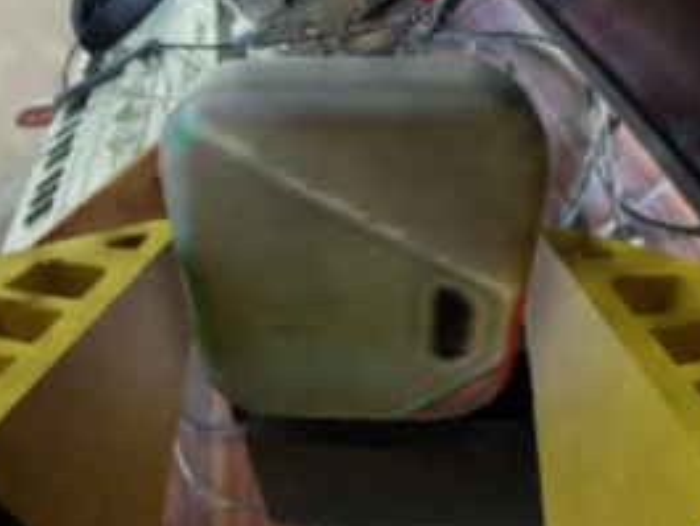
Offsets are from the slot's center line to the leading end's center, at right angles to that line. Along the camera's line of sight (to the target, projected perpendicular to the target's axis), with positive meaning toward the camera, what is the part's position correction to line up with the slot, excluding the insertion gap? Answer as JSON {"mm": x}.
{"mm": -12.1}
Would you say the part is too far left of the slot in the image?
Yes
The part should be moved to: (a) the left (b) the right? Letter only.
b
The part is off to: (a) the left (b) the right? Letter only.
a
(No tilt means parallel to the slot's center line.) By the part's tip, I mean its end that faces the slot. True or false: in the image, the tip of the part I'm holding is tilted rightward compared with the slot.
True
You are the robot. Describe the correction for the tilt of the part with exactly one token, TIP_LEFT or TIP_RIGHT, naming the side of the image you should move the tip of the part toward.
TIP_LEFT
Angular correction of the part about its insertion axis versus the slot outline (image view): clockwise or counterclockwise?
clockwise
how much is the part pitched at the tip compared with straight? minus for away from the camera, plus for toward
+7.5°
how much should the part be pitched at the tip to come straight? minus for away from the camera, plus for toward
-7.5°
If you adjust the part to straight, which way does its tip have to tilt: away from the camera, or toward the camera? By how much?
Away from the camera, 7.5 degrees
